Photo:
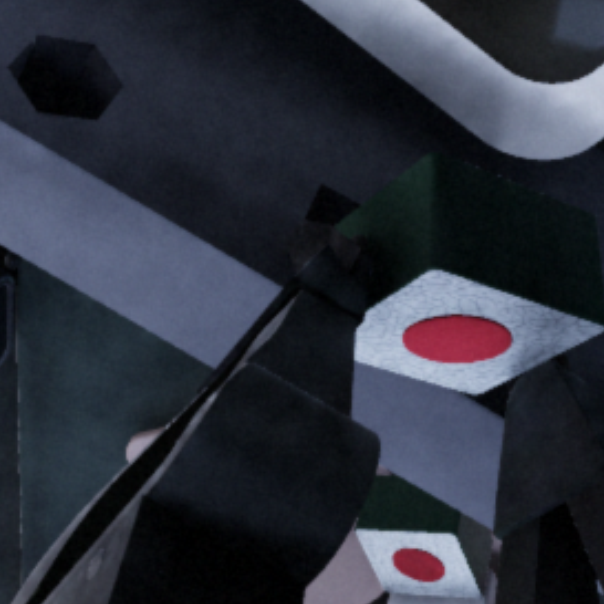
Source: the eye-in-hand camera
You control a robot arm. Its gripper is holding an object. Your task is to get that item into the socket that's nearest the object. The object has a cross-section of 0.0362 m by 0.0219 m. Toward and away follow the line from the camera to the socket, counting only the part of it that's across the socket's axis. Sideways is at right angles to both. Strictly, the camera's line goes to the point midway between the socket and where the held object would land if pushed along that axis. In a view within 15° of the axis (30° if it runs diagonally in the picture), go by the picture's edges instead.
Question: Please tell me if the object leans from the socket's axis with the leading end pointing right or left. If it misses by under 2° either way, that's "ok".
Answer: Left
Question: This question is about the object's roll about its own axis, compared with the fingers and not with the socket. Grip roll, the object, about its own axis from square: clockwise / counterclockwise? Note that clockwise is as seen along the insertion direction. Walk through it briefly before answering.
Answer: Across its leading end, its midline runs from [395, 373] to [398, 265]
Square in the fingers, that would run from [382, 367] to [410, 271]
So it's rolled about 16° counterclockwise
Answer: Counterclockwise
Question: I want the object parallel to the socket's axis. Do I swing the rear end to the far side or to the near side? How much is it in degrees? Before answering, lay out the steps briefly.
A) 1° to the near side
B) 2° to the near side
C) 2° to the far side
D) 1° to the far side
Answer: If it were straight, the object would be seen about 43° from end-on
It's seen about 41° from end-on
Its rear end leans 43 - 41 = 2° to the near side, so its leading end points to the far side
Answer: C
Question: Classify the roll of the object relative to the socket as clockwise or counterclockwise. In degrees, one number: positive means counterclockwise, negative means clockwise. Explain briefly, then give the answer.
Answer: Across its leading end, its midline runs from [395, 373] to [398, 265]
Matched to the socket, that would run from [379, 365] to [412, 273]
So it's rolled about 19° counterclockwise
Answer: 19
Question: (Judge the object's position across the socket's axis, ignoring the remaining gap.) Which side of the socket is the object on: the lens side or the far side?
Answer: the lens side
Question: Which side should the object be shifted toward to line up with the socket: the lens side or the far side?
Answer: the far side
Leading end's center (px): [396, 317]
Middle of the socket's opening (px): [382, 265]
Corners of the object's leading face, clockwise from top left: [316, 238], [473, 291], [476, 397], [307, 348]
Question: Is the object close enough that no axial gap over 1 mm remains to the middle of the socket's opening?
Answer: No
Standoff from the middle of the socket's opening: 10.7 mm
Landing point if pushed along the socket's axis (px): [369, 345]
